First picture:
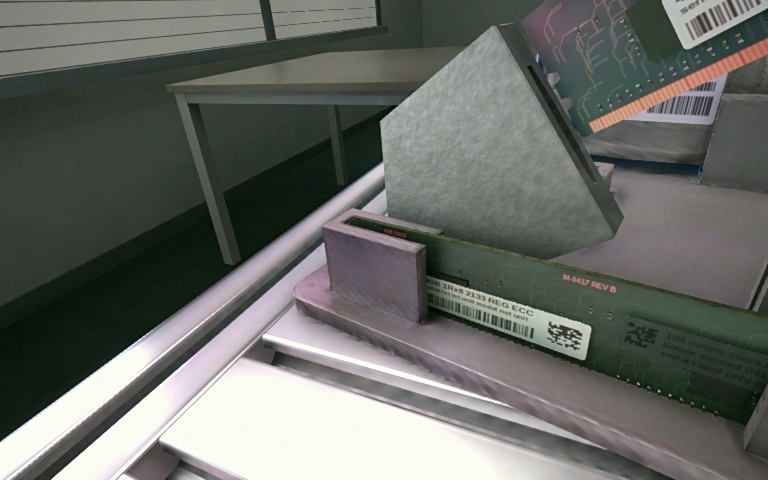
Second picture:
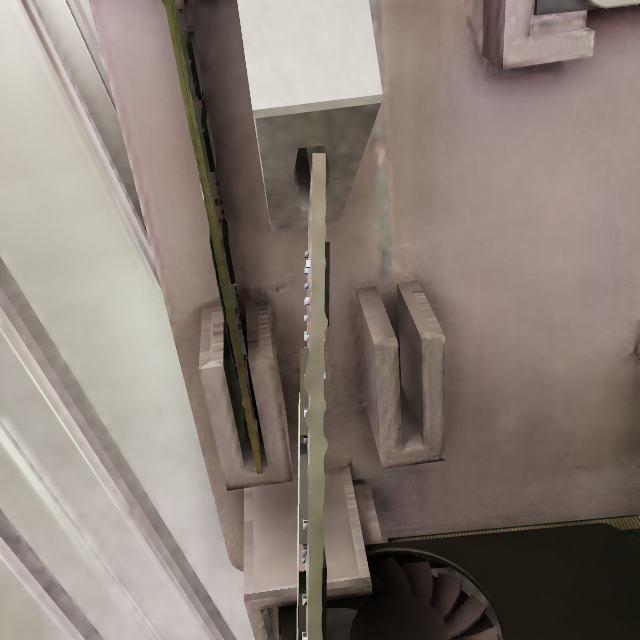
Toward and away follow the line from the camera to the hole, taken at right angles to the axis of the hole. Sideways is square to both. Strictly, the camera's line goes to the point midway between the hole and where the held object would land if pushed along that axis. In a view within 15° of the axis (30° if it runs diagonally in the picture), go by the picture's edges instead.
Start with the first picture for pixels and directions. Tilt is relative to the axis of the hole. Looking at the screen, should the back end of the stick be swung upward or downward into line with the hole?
upward
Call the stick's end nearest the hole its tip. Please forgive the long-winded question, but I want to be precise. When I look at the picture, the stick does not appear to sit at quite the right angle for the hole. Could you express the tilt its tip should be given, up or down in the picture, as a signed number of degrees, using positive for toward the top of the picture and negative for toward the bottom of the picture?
-2.2°
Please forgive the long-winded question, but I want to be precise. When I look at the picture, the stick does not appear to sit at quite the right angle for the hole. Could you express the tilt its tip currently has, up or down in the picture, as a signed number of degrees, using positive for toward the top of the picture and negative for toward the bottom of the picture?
+2.2°
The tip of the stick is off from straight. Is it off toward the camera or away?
away
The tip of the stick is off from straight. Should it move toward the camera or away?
toward
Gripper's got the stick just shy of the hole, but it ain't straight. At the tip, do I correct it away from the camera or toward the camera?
Toward
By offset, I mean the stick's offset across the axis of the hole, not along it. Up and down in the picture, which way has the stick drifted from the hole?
Up
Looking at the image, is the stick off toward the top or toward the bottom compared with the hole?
It's off toward the top of the image.
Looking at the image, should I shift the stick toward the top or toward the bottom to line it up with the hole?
Shift it toward the bottom of the image.
